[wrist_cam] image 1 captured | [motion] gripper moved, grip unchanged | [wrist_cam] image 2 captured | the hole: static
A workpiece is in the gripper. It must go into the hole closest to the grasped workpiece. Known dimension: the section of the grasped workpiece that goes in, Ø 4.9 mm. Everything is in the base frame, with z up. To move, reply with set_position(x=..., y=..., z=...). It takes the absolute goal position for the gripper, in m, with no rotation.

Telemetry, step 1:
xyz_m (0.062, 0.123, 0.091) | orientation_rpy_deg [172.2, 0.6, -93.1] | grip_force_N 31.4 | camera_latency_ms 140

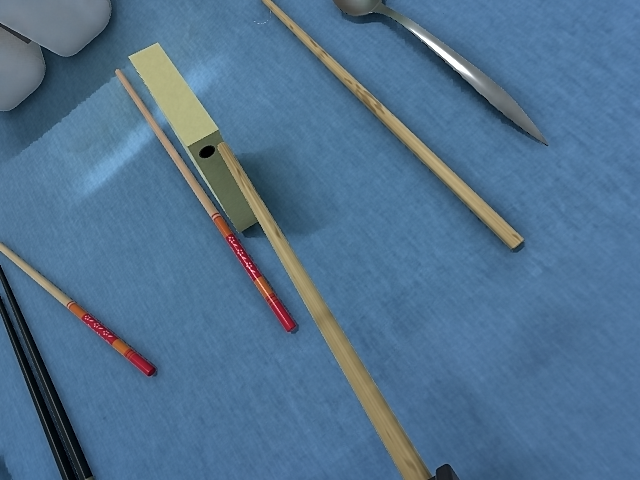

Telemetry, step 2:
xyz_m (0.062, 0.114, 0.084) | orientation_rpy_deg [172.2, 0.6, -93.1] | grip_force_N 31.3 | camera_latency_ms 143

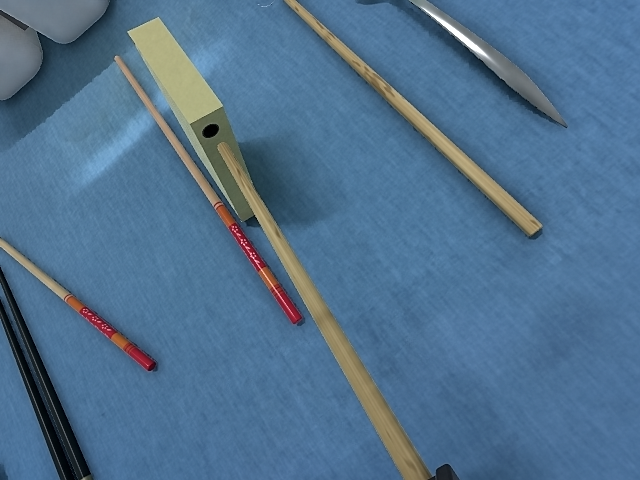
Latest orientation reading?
[172.2, 0.6, -93.1]
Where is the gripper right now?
(0.062, 0.114, 0.084)
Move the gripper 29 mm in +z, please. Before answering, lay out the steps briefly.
Now at (0.062, 0.114, 0.084)
Move by (0.000, 0.000, 0.029)
x: 0.062 + 0.000 = 0.062
y: 0.114 + 0.000 = 0.114
z: 0.084 + 0.029 = 0.113
Answer: set_position(x=0.062, y=0.114, z=0.113)
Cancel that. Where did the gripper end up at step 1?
(0.062, 0.123, 0.091)
